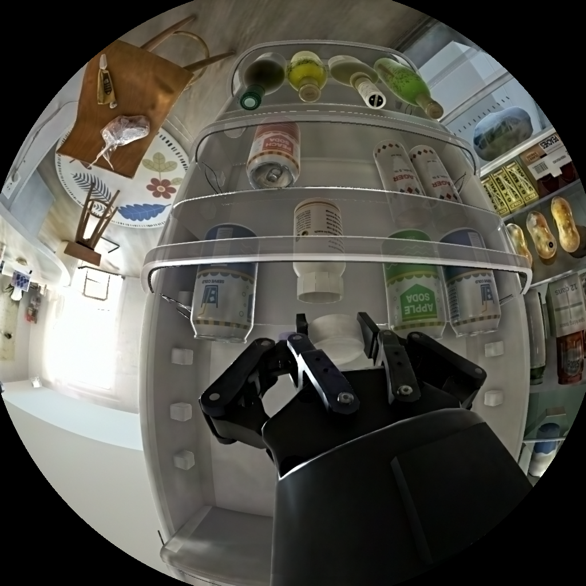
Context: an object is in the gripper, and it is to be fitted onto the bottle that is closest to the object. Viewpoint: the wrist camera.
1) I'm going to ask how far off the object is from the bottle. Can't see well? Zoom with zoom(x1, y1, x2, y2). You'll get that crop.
zoom(280, 250, 400, 370)
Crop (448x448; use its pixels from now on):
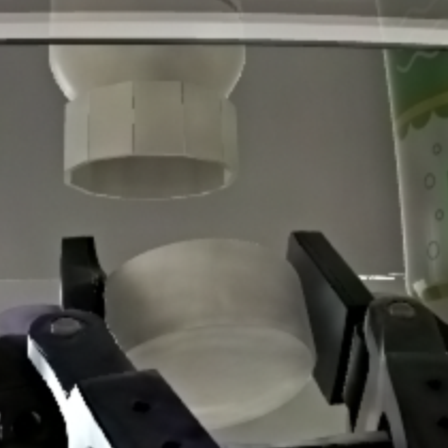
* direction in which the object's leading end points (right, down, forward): [-0.01, -0.70, 0.72]
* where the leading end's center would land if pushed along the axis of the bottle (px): (194, 177)
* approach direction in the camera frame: [0.03, -0.96, 0.28]
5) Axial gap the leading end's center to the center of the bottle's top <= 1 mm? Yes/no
no
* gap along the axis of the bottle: 27.4 mm
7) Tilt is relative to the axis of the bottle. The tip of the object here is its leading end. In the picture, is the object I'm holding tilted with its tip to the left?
Yes
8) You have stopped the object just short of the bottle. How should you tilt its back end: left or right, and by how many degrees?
Left, 6°
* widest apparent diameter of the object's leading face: 213 px
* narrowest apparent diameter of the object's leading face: 121 px
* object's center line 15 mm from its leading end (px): (204, 368)
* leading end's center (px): (195, 305)
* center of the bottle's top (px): (150, 179)
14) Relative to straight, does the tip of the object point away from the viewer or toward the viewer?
away
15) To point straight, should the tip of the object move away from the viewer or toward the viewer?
toward
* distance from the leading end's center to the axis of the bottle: 9.6 mm
